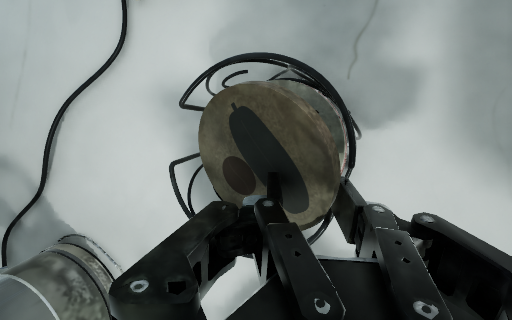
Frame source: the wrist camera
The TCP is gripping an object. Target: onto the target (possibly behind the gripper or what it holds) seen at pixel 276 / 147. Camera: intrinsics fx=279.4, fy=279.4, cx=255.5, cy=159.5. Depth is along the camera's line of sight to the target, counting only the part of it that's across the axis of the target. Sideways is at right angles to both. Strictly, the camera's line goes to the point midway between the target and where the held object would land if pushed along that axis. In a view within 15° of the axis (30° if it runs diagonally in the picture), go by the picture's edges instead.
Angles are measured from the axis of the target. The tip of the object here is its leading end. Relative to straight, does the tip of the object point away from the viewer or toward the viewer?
toward
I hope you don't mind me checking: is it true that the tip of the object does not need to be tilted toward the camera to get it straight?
Yes
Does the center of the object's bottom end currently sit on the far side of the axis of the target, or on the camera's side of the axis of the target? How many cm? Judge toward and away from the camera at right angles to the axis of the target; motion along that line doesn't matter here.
camera's side, 0.1 cm
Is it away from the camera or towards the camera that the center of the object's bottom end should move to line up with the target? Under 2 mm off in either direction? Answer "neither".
neither
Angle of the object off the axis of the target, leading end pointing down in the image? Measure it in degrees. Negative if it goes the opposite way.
-6
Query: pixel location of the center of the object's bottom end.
[264, 159]
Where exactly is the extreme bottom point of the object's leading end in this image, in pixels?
[303, 224]
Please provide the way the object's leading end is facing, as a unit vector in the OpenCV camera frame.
[0.56, -0.40, 0.72]
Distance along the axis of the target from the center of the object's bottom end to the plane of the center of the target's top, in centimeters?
Unclear from this far: probably 2.2 to 4.4 cm. A closer look would help.
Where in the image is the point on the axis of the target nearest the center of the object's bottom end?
[261, 154]
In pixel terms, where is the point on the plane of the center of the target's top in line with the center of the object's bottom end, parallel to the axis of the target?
[279, 151]
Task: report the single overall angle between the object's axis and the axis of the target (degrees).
22 degrees
